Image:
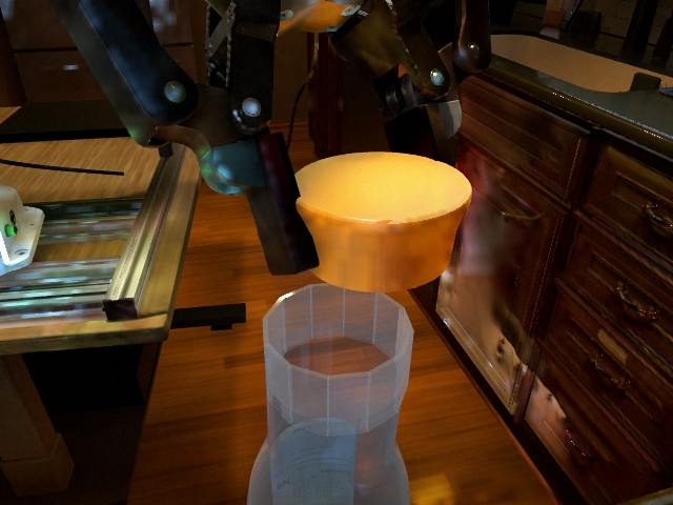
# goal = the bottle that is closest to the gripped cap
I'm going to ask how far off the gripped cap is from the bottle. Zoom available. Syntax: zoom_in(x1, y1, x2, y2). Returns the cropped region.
zoom_in(140, 140, 500, 500)
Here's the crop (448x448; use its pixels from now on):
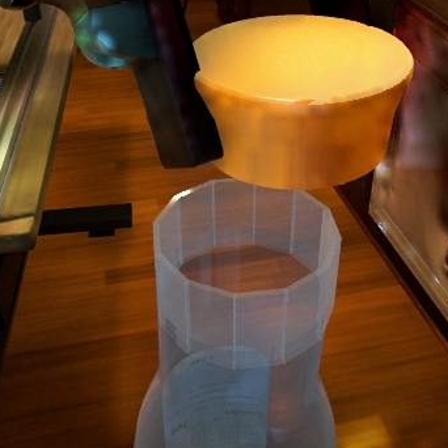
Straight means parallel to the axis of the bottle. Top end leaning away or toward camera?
away
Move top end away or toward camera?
toward
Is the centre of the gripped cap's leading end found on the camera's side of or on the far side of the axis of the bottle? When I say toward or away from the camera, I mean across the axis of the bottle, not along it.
far side
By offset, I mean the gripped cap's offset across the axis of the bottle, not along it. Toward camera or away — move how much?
27.6 mm toward the camera.
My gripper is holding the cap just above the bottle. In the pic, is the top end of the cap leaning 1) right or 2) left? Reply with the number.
2
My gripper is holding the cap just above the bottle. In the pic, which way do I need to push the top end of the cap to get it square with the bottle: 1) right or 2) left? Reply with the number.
1
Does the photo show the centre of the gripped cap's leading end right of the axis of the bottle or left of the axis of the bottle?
right
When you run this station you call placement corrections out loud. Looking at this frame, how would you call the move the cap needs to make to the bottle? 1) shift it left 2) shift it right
1
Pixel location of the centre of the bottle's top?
(245, 229)
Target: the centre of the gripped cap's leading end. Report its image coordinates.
(293, 140)
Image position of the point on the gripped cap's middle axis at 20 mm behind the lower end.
(295, 65)
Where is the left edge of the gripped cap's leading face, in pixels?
(202, 139)
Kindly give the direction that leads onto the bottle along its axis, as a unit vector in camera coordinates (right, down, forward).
[-0.01, 0.85, 0.52]
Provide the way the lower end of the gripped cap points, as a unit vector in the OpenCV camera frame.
[0.02, 0.87, 0.49]
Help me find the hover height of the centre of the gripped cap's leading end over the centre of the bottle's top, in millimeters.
6.3 mm
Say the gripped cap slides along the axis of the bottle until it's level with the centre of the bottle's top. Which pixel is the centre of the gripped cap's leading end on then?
(292, 161)
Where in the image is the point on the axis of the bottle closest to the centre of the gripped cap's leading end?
(245, 206)
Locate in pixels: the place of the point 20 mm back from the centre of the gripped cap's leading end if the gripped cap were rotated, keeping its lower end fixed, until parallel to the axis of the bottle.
(298, 66)
